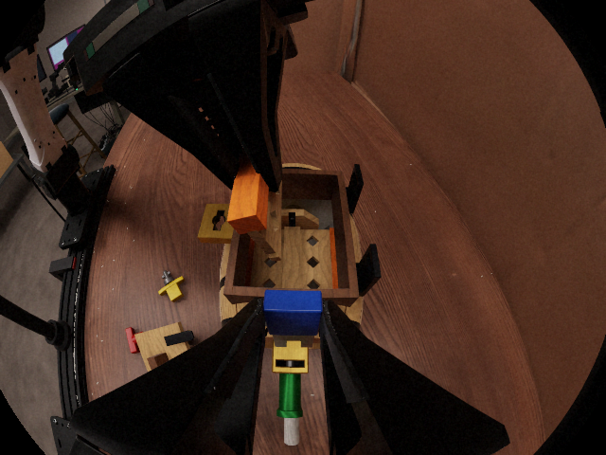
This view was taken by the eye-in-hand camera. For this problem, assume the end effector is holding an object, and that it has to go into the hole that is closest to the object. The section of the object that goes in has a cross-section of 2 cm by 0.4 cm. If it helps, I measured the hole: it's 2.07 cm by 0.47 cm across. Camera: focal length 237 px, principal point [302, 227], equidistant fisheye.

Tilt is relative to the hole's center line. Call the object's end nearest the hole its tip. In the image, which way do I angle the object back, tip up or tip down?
Tip up
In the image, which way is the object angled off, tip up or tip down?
Tip down
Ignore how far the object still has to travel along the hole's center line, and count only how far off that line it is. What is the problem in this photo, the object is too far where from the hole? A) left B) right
B
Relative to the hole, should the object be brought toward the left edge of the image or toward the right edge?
It should be brought toward the left edge.
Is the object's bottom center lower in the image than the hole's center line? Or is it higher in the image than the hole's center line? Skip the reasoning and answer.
higher
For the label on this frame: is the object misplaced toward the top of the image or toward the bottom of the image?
Top
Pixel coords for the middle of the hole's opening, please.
[290, 363]
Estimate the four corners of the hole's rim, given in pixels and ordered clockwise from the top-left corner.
[276, 359], [304, 360], [304, 367], [276, 366]
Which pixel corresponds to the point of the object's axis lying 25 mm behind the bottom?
[293, 328]
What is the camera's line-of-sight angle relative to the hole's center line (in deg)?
1
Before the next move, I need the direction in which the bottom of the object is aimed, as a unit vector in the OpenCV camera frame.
[-0.03, 0.74, 0.67]
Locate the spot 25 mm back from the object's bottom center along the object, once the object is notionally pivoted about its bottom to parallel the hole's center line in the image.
[294, 341]
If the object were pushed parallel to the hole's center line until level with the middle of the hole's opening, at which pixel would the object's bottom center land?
[292, 351]
